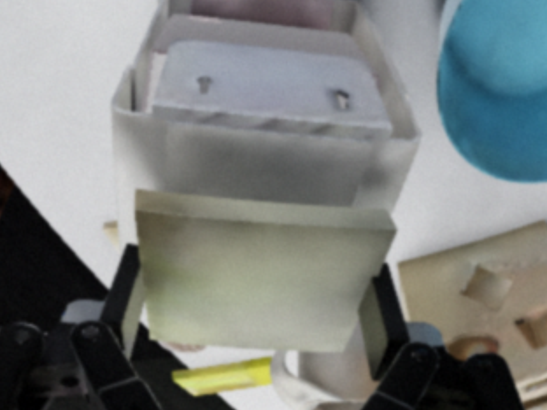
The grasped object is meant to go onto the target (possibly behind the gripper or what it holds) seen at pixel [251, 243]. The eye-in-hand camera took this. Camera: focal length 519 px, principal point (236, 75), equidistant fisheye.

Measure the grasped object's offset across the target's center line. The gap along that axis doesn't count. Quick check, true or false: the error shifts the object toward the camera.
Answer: True
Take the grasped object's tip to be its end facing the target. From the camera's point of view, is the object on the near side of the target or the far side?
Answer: The near side.
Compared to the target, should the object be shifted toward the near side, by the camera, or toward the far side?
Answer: Toward the far side, 13.0 mm.
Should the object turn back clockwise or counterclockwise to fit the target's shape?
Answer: clockwise
